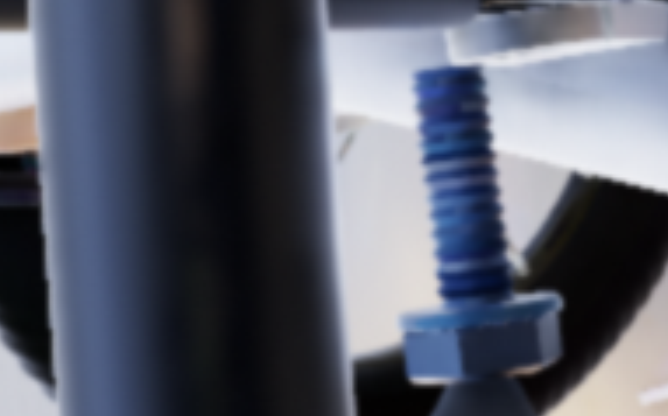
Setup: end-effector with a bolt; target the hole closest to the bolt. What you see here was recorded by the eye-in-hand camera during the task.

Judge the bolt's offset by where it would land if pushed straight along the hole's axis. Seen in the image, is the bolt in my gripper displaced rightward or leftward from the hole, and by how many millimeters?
Leftward, 6.2 mm
